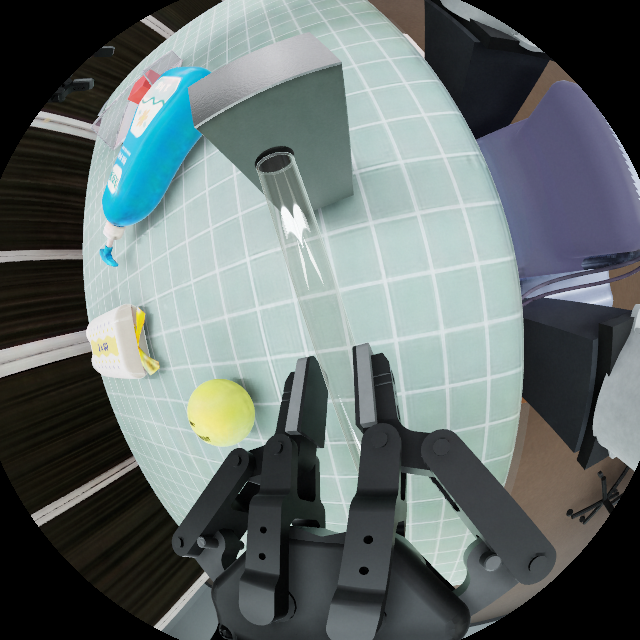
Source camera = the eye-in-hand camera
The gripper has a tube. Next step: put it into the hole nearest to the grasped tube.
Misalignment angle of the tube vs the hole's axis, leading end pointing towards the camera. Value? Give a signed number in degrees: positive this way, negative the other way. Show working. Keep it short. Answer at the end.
Leading end at (275, 163)
50 mm back along its center line: (305, 254)
If it were straight, that would be at (310, 250)
The difference has a component of 2.5 px away from the camera
At about 0.56 px/mm, that's 2.5 / 0.56 = 4.5 mm
Its rear end leans asin(4.5 / 50) = 5° that way, so its leading end points towards the camera
Answer: +5
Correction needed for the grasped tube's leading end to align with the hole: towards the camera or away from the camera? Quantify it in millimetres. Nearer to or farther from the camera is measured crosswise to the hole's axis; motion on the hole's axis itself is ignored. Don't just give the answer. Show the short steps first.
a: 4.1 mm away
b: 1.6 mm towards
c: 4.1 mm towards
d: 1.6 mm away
Leading end at (275, 163), hole at (274, 159)
Gap along the axis ≈ 3.3 mm
Pushed straight in, it lands at (273, 158)
Its miss has a component of 1.8 px towards the camera
Scale that way ≈ 1.15 px/mm
Offset = 1.8 / 1.15 = 1.6 mm
Answer: d
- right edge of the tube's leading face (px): (294, 156)
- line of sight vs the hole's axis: 52 degrees
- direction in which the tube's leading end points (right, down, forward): [-0.31, -0.94, -0.12]
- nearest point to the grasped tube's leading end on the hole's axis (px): (276, 164)
